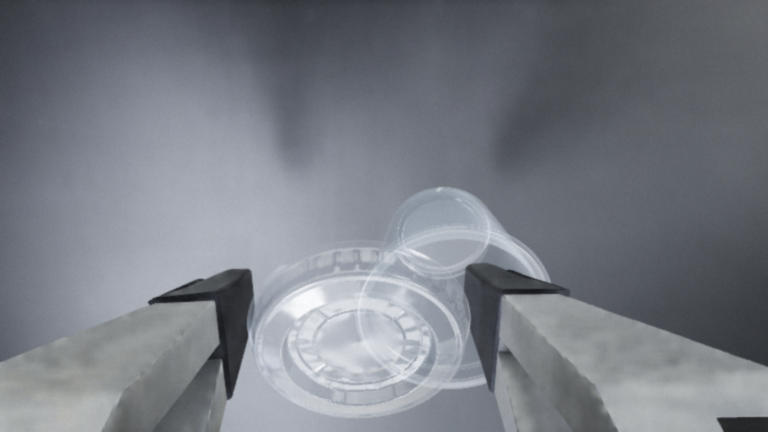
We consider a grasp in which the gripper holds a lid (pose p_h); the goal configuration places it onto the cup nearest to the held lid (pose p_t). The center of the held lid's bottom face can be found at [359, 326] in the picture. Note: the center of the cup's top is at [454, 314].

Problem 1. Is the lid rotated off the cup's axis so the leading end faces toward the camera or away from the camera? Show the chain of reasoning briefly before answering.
Leading end at [359, 326]
10 mm back along its center line: [360, 362]
If it were straight, that would be at [358, 357]
The difference has a component of 6.0 px away from the camera
At about 3.93 px/mm, that's 6.0 / 3.93 = 1.5 mm
Its rear end leans asin(1.5 / 10) = 9° that way, so its leading end points toward the camera
So: toward
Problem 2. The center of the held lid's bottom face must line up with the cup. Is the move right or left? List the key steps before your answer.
Leading end at [359, 326], cup at [454, 314]
Gap along the axis ≈ 4.4 mm
Pushed straight on, it lands at [359, 314]
Its miss has a component of 94.3 px left
Scale that way ≈ 4.61 px/mm
Offset = 94.3 / 4.61 = 20.5 mm
So: right
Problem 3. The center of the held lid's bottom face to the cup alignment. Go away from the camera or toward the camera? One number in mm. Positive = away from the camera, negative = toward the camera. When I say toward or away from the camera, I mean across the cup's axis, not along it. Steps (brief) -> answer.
Leading end at [359, 326], cup at [454, 314]
Gap along the axis ≈ 4.4 mm
Pushed straight on, it lands at [359, 314]
Its miss has a component of 6.0 px toward the camera
Scale that way ≈ 3.75 px/mm
Offset = 6.0 / 3.75 = 1.6 mm
So: 1.6
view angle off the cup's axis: 37°
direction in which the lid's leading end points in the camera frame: [-0.04, -0.61, 0.79]
